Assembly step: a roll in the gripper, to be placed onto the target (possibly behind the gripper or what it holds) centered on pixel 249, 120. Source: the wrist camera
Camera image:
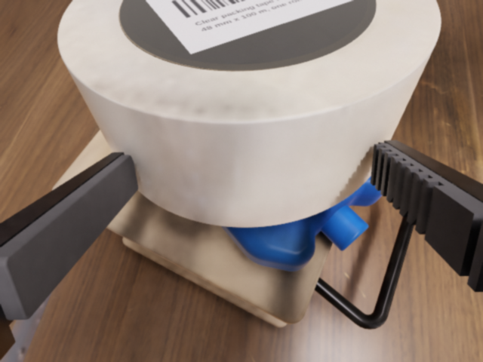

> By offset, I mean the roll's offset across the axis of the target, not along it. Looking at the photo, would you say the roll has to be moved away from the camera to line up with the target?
Yes
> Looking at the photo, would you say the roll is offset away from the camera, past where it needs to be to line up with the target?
No
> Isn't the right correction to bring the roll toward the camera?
No
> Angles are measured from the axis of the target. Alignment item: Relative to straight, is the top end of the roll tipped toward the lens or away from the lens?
The top end is tipped 11° away from the lens.
